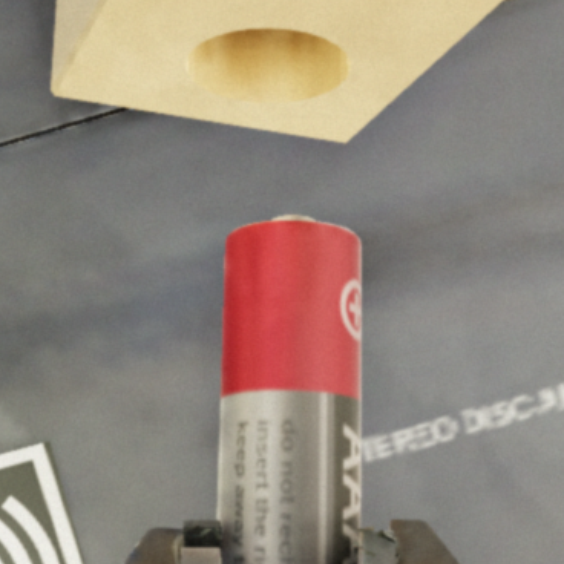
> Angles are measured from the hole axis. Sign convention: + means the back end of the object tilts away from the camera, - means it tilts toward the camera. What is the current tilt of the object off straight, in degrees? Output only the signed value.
+4
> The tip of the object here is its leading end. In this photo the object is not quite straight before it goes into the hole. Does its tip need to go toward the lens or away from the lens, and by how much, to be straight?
Away from the lens, 4°
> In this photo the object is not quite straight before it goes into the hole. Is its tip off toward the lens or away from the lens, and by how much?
Toward the lens, 4°
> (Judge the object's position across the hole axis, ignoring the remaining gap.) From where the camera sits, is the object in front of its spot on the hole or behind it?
behind
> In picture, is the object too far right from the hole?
Yes
